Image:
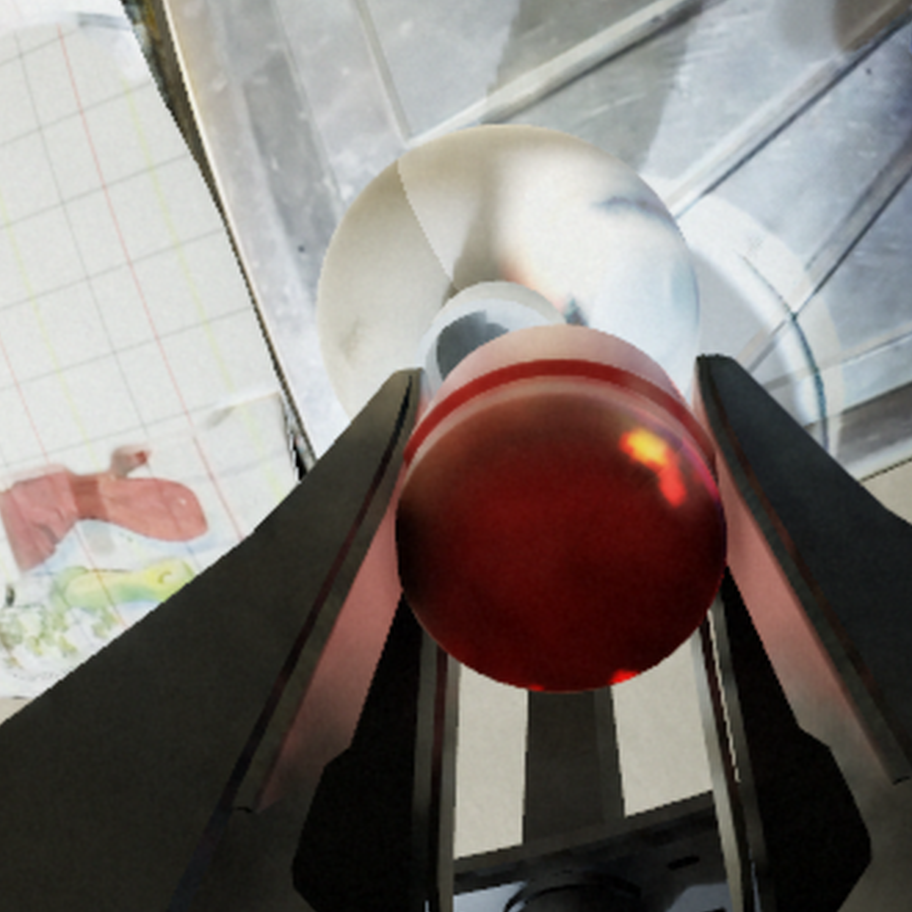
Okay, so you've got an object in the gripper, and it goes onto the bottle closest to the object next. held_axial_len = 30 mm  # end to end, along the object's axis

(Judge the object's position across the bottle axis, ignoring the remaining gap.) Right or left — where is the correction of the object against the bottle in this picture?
Left
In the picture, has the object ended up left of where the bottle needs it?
No
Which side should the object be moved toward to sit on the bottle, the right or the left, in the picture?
left
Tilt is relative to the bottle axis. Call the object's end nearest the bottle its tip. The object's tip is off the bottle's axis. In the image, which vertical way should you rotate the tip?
Up
